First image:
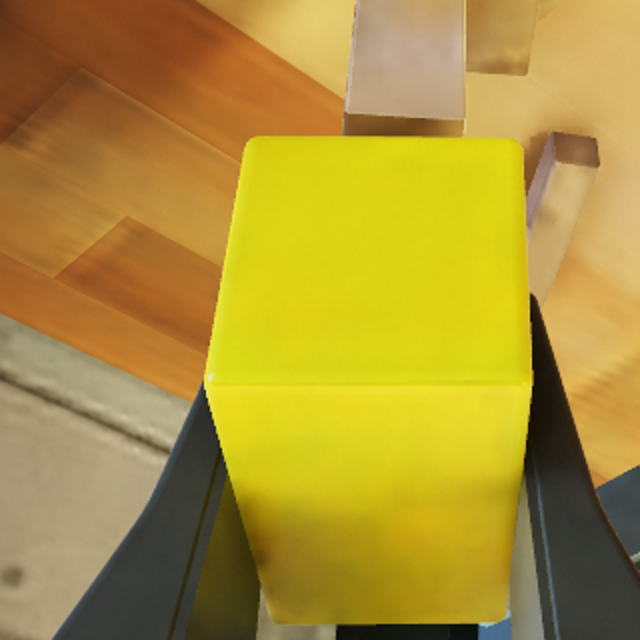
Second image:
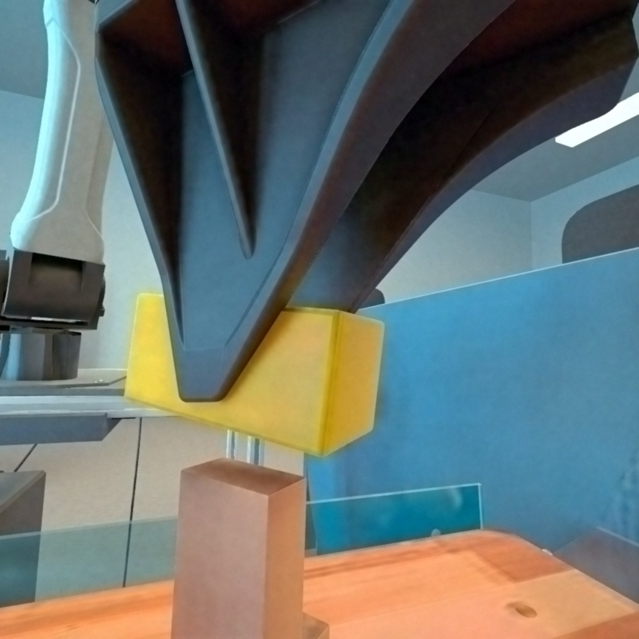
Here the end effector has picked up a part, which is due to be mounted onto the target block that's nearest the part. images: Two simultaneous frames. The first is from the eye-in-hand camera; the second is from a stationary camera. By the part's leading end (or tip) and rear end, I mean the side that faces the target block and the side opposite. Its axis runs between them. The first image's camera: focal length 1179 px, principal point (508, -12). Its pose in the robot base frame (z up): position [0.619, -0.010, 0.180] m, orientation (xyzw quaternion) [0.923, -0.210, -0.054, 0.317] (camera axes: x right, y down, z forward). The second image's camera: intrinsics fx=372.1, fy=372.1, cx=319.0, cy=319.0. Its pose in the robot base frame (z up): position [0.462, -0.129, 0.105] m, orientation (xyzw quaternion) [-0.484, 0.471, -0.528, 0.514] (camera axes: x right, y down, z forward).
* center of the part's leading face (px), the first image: (392, 289)
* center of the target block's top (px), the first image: (399, 199)
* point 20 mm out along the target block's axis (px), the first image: (393, 327)
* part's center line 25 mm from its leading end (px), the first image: (381, 494)
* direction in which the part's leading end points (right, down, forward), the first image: [-0.02, -0.69, 0.72]
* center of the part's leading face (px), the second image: (246, 415)
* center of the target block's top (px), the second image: (244, 472)
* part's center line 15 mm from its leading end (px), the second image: (253, 357)
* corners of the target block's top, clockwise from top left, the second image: (180, 469), (224, 455), (309, 475), (270, 494)
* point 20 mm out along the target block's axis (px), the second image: (247, 393)
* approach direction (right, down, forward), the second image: [-0.03, 1.00, -0.09]
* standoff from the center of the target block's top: 14.3 mm
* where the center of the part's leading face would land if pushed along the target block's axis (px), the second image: (243, 472)
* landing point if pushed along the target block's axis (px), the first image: (397, 200)
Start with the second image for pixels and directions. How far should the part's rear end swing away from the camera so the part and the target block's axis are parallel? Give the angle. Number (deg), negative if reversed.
4
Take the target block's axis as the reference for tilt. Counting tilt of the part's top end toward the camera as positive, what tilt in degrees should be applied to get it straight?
-4°
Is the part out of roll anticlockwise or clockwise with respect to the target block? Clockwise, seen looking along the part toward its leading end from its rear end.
anticlockwise
